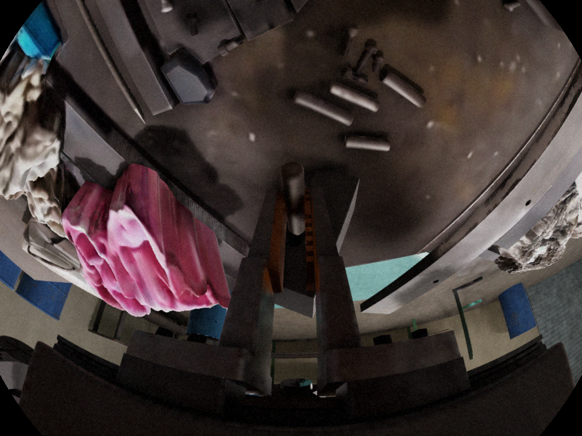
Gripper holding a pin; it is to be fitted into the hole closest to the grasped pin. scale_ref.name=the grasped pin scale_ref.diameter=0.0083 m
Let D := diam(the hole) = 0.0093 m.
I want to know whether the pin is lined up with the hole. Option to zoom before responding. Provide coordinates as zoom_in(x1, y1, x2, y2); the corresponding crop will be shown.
zoom_in(250, 150, 350, 250)
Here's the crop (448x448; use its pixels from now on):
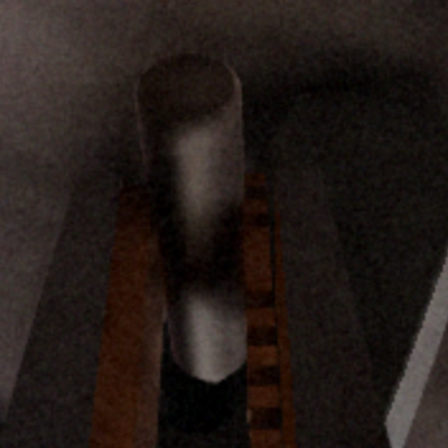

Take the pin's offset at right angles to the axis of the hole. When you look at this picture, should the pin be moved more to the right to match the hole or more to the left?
left

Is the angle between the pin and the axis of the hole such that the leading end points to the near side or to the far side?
far side
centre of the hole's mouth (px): (198, 400)
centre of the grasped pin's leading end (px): (213, 374)
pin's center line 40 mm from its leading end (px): (189, 118)
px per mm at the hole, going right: 8.7
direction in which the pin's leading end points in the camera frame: [0.07, 0.57, 0.82]

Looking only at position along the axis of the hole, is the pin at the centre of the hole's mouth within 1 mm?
no
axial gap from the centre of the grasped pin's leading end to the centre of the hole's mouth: 4.8 mm
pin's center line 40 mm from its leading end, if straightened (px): (191, 78)
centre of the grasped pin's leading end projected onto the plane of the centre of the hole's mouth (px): (214, 399)
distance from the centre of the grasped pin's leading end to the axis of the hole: 1.9 mm
